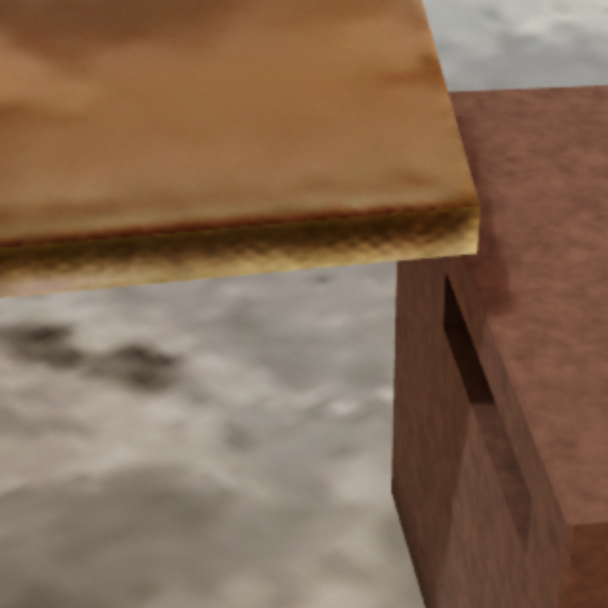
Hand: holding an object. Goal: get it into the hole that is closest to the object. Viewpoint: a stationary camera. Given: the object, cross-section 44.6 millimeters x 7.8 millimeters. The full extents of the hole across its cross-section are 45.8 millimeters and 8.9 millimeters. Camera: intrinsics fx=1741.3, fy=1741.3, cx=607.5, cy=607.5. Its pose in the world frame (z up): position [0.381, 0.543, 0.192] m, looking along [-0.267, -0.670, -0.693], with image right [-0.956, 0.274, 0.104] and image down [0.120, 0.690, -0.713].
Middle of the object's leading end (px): [446, 96]
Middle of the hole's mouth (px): [483, 405]
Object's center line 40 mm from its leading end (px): [97, 124]
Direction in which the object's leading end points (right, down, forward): [0.96, -0.15, 0.24]
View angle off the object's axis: 79.3°
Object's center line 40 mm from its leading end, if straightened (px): [95, 110]
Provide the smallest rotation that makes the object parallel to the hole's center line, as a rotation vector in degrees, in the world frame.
[0, -2, 0]
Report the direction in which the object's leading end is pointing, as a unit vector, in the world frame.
[-1.00, 0.00, 0.04]
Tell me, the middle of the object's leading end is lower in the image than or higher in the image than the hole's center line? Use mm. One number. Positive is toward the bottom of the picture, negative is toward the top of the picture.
-36.7
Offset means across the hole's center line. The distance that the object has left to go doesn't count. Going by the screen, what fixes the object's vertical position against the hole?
Bring it lower
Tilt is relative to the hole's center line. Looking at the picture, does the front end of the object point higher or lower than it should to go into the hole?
higher
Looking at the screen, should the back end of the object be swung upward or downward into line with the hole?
upward
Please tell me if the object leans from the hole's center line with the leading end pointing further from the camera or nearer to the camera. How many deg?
Nearer, 1.2°
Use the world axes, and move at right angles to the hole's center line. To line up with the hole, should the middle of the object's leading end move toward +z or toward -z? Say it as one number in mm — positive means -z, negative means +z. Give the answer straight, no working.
30.7
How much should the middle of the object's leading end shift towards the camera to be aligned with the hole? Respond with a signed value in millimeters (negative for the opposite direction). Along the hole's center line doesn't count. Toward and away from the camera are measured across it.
-0.4
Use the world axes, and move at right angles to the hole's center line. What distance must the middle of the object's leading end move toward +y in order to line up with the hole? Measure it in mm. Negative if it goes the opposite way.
20.1
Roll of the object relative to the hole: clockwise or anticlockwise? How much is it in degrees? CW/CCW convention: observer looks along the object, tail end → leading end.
Clockwise, 11.6°
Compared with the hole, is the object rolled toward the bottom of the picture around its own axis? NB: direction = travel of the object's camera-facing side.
Yes
